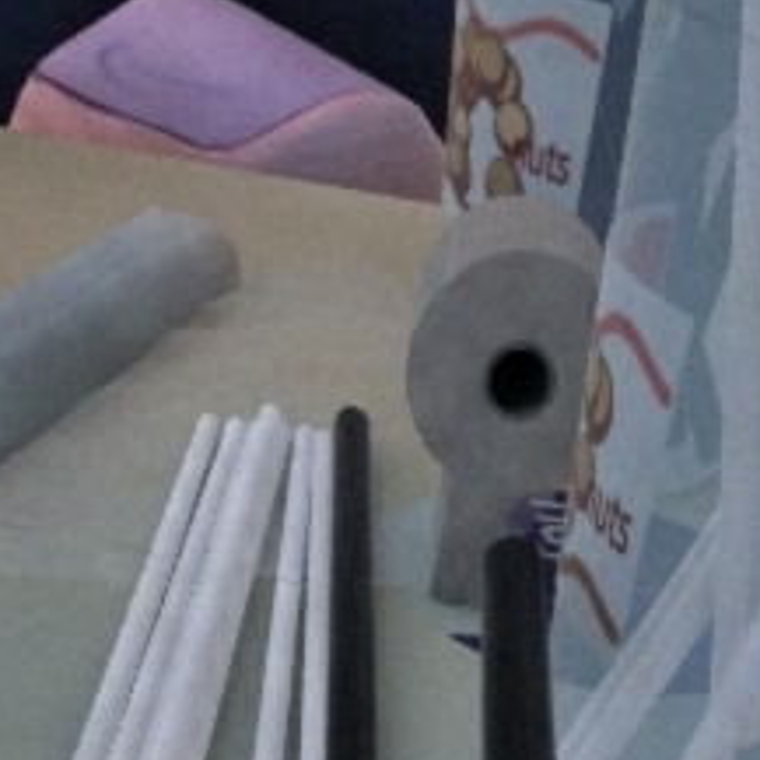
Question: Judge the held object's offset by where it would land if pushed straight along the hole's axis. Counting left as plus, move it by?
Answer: -3 mm
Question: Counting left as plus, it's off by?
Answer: 3 mm
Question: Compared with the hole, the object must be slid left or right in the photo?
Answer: Right
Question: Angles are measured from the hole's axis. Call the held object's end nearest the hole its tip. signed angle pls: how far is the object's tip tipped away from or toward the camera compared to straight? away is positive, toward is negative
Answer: -2.4°
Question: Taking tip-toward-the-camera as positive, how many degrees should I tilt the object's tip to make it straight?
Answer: -2.4 degrees
